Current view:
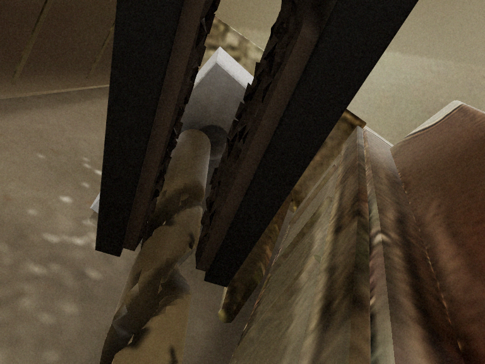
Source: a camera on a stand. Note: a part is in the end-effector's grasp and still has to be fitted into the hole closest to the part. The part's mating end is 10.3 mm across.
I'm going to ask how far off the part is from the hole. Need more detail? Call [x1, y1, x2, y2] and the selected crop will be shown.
[130, 100, 260, 230]
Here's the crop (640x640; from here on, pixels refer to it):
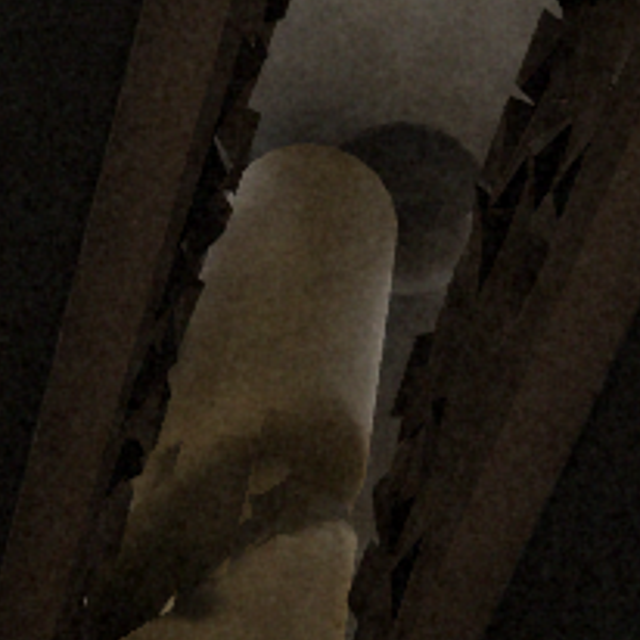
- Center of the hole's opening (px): (403, 209)
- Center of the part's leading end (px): (311, 222)
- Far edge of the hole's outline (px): (385, 292)
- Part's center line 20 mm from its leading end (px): (281, 345)
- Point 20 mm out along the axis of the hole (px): (384, 334)
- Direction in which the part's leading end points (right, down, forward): [-0.02, -0.39, 0.92]
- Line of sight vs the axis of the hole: 19°
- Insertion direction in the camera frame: [-0.01, -0.41, 0.91]
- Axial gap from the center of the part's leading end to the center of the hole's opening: 2.5 mm
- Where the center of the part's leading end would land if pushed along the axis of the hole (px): (314, 209)

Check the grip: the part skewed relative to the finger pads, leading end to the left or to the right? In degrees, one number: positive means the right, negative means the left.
0

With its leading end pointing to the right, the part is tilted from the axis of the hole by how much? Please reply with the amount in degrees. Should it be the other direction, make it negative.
0

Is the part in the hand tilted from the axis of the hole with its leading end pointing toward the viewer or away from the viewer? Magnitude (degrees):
1° away

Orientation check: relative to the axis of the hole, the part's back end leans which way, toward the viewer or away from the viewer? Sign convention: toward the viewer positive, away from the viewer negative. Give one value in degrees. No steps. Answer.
1
